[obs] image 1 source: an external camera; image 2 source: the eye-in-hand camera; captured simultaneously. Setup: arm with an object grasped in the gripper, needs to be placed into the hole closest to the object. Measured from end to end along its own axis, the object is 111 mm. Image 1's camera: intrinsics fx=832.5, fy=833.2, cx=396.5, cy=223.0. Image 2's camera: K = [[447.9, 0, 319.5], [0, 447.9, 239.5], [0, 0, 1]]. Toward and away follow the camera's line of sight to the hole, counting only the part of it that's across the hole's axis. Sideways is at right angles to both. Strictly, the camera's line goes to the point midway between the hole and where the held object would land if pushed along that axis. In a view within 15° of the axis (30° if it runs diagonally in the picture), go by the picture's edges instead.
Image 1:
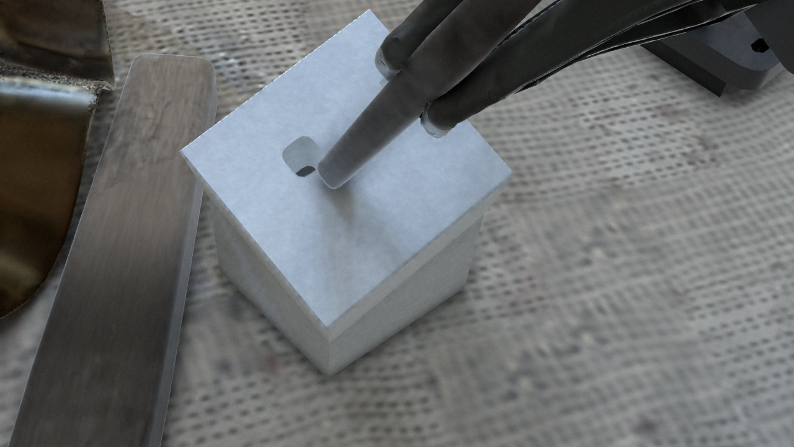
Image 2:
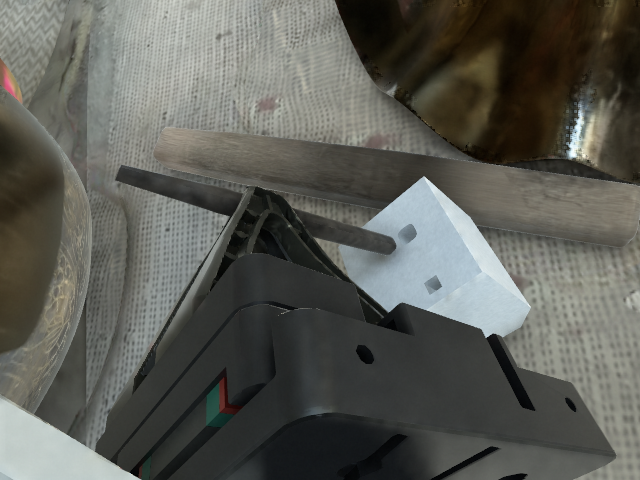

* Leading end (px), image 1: (333, 171)
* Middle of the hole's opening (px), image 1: (303, 156)
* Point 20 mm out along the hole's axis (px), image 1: (299, 128)
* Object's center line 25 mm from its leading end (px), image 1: (358, 146)
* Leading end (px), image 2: (390, 246)
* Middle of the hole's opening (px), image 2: (407, 234)
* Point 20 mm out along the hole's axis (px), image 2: (379, 214)
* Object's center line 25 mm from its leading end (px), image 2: (348, 235)
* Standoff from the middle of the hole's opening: 0.33 cm
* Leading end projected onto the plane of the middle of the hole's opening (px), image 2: (395, 249)
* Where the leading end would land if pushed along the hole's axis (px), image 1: (333, 175)
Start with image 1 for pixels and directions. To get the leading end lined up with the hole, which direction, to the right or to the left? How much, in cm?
0.65 cm left
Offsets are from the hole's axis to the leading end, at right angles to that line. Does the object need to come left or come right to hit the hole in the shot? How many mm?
Left, 6.5 mm
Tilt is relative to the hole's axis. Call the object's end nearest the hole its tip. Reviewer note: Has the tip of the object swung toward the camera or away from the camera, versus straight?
The tip has swung 5° away from the camera.
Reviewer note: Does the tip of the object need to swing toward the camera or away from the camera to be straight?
The tip needs to swing 5° toward the camera.
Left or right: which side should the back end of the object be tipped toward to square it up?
Left
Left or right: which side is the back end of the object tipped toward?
Right
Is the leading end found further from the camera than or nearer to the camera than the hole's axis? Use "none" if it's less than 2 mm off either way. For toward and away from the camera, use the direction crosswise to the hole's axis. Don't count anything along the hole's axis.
Nearer
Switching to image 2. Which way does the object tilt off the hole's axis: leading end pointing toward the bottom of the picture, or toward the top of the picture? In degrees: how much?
12° up
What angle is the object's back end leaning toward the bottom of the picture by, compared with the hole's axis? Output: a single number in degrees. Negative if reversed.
12
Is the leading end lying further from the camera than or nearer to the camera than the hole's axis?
Further
